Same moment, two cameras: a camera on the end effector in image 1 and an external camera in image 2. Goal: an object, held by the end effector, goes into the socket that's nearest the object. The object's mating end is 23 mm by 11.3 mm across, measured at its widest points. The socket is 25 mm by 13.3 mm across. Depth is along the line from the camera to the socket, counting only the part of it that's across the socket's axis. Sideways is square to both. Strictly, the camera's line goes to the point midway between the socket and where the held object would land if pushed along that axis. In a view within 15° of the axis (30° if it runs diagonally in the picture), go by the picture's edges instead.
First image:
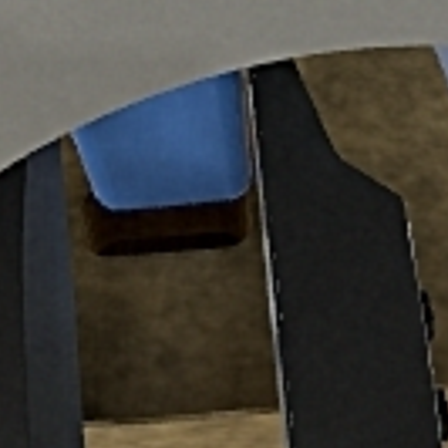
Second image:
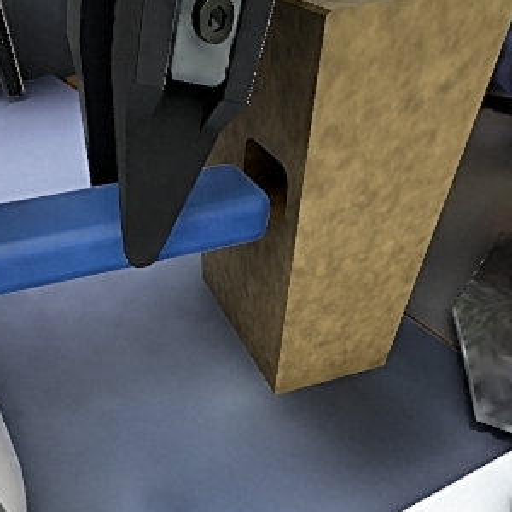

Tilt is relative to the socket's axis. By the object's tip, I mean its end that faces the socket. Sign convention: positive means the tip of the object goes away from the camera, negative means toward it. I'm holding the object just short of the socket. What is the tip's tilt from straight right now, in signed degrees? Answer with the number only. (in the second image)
5.2
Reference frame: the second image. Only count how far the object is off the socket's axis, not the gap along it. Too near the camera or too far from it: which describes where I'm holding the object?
Too far from it.
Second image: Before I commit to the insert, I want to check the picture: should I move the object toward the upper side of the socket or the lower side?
Move it toward the upper side in the picture.
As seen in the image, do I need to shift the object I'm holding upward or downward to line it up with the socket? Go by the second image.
upward
